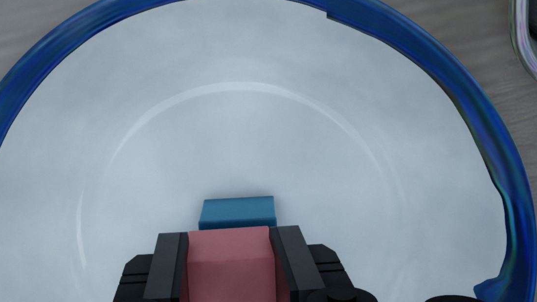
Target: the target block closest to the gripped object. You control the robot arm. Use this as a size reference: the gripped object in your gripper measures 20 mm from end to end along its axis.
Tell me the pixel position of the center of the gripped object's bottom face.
(230, 264)

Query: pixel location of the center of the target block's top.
(239, 257)

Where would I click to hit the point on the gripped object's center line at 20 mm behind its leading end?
(232, 300)

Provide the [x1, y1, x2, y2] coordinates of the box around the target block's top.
[197, 217, 281, 296]

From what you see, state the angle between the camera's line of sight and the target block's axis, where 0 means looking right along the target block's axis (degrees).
22 deg

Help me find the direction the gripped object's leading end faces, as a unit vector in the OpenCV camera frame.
[-0.02, -0.19, 0.98]

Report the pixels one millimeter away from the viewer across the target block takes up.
3.7

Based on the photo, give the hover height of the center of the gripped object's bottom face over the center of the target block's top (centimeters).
0.30 cm

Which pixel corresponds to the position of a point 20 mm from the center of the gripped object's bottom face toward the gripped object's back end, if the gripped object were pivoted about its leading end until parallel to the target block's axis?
(227, 299)

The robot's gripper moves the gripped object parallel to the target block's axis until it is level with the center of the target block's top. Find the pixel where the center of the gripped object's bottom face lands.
(230, 260)

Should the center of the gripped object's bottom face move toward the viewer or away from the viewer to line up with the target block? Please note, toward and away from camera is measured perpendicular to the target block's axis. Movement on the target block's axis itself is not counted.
Toward

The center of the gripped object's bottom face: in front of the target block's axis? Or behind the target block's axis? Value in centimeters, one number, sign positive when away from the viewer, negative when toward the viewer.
0.10

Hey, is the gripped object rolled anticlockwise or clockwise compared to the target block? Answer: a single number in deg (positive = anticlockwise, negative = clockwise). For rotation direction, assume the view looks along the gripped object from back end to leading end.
0

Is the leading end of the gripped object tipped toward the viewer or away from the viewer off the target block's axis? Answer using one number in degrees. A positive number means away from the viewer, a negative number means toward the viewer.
0

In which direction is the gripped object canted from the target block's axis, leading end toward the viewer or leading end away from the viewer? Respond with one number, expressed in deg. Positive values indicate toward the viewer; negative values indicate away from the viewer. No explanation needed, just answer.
0

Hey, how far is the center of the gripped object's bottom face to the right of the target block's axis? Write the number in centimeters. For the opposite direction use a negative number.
-0.22

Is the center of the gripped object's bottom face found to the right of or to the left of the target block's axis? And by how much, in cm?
Left, 0.22 cm

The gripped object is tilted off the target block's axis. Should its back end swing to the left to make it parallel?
Yes
